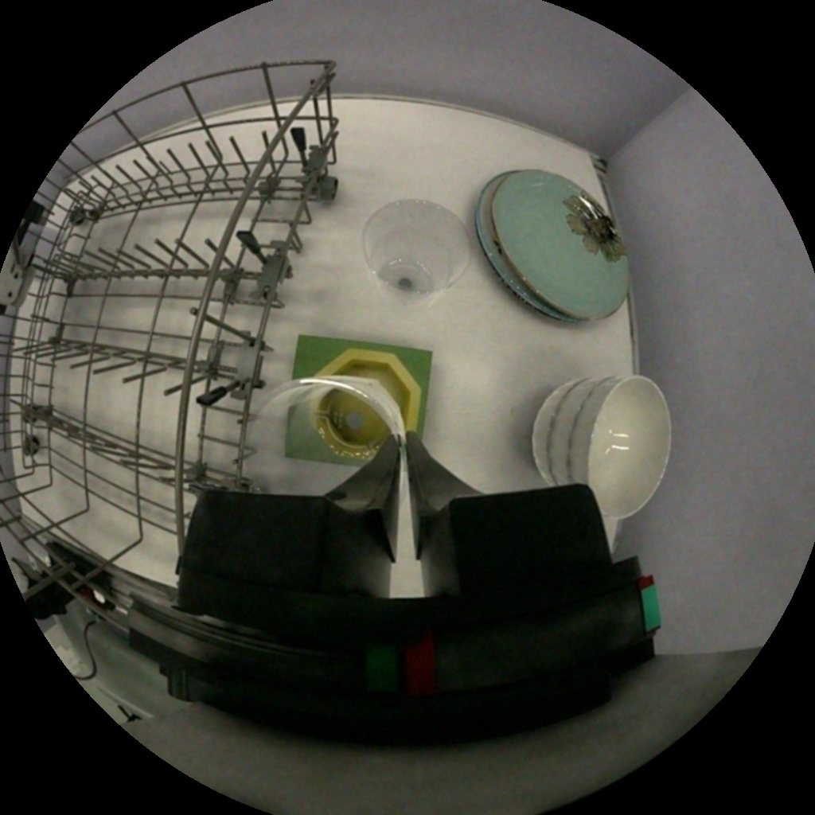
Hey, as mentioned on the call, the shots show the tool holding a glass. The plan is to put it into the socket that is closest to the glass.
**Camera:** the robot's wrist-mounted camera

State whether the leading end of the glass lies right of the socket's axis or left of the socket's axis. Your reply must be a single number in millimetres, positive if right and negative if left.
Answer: -6.0

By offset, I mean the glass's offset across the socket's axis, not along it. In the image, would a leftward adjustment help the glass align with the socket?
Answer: No

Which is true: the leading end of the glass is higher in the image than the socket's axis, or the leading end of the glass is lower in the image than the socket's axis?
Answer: Lower

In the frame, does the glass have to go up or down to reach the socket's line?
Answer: It has to go up in the frame.

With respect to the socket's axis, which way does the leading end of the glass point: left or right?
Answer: Right

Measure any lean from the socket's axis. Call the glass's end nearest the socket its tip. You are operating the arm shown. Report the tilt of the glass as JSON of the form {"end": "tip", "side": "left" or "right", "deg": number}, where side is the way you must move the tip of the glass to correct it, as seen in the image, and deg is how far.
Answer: {"end": "tip", "side": "left", "deg": 9}

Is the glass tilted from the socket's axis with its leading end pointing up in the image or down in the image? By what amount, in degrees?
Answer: Up, 12°

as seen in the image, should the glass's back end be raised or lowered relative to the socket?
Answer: it should be raised.
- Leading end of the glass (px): (356, 418)
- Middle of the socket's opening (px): (364, 404)
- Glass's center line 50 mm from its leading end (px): (340, 440)
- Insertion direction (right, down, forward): [-0.13, -0.02, 0.99]
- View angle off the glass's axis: 19°
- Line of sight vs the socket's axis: 1°

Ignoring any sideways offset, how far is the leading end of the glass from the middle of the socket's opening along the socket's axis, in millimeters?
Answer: Can't tell exactly when looking along the axis: about 0 to 19 mm. A side view would settle it.
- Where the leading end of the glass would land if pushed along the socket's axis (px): (357, 417)
